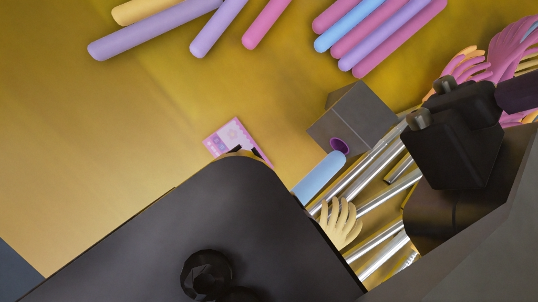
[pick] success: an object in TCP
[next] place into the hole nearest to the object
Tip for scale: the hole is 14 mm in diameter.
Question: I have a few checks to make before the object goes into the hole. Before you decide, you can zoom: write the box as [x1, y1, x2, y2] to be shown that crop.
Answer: [290, 100, 390, 200]
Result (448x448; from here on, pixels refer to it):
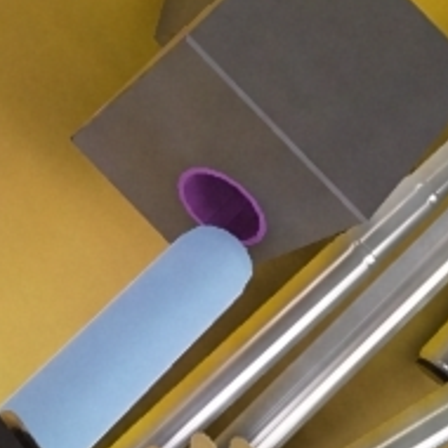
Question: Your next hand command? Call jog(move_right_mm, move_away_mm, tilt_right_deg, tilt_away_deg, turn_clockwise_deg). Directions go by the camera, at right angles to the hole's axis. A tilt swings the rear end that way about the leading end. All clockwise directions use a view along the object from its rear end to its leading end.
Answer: jog(-4.9, -1.7, 3, 5, 0)
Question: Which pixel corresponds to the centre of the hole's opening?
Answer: [220, 207]
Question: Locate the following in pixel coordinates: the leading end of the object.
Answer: [222, 252]
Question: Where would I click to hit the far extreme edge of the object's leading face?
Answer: [207, 268]
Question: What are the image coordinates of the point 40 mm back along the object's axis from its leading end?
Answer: [57, 415]
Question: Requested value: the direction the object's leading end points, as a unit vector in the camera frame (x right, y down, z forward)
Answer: [0.72, -0.57, 0.40]
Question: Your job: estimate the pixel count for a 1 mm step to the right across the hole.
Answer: 6.4
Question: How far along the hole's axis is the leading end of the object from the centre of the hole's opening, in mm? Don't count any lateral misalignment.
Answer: 5 mm
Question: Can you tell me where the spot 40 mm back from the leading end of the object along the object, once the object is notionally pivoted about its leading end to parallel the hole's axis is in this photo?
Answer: [62, 430]
